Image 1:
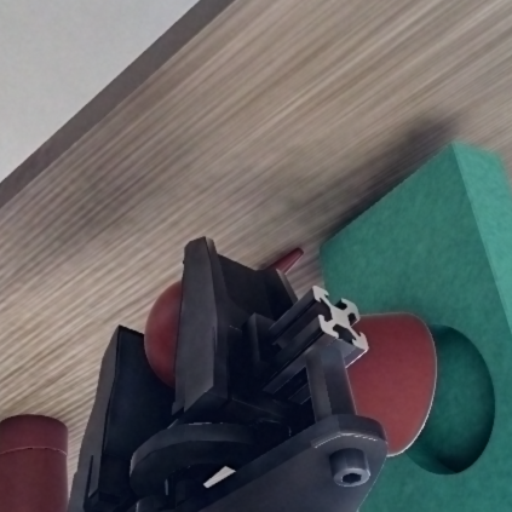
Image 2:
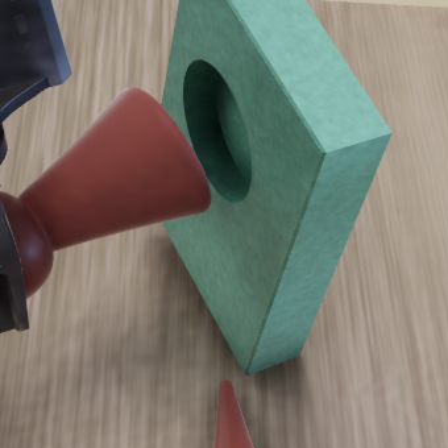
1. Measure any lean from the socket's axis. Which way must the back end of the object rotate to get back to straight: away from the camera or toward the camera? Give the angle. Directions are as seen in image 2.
Toward the camera, 5°
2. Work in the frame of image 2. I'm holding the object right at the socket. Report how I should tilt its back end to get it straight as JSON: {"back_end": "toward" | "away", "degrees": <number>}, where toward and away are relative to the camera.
{"back_end": "toward", "degrees": 5}
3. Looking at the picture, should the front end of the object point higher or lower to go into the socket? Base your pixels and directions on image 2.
lower
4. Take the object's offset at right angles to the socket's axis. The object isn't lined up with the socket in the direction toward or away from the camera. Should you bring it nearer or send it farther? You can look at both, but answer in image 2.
Nearer
